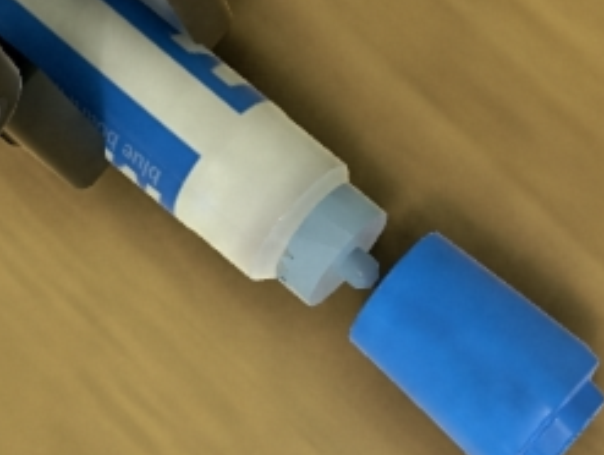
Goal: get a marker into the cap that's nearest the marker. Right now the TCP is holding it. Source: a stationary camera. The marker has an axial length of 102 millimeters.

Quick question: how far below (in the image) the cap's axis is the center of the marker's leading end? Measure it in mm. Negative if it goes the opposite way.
1.0

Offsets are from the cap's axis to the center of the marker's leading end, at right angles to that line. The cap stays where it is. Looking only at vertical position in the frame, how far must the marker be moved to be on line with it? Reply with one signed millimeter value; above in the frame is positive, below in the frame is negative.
+1.0 mm
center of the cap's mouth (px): (392, 285)
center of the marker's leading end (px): (375, 282)
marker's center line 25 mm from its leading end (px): (212, 145)
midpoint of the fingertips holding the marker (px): (91, 51)
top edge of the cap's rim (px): (432, 237)
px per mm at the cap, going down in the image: 8.8
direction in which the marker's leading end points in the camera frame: [0.75, 0.64, -0.14]
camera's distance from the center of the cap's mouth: 20.5 cm
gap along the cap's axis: 1.5 mm
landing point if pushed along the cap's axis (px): (385, 291)
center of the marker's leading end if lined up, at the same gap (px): (382, 276)
